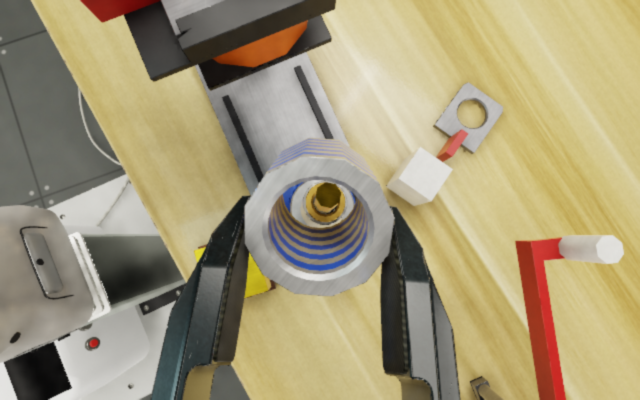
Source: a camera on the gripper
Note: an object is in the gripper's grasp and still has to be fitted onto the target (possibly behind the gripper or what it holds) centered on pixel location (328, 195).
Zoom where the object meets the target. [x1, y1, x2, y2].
[220, 80, 400, 260]
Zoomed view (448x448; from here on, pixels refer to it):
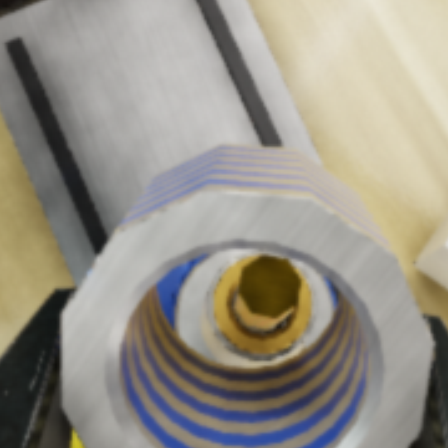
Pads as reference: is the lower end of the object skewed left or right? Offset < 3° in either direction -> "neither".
neither
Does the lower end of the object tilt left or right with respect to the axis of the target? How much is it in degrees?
Right, 2°
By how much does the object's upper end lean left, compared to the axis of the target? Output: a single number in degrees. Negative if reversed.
2
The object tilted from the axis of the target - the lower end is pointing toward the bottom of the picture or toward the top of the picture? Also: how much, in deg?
Up, 23°
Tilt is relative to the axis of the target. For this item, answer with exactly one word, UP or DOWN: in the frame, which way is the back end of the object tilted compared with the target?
DOWN
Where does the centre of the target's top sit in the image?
(270, 286)
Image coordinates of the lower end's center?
(248, 279)
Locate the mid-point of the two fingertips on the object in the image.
(247, 307)
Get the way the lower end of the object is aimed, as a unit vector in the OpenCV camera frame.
[0.01, -0.30, 0.96]
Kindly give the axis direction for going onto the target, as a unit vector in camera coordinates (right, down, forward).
[-0.03, 0.10, 0.99]
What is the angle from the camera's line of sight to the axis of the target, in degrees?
7°
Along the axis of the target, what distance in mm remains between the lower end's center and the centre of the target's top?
Unclear from nearly end-on: about 1 to 18 mm. A look from the side would help.
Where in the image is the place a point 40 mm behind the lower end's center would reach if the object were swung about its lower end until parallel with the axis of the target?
(257, 241)
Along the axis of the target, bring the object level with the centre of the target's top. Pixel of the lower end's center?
(247, 285)
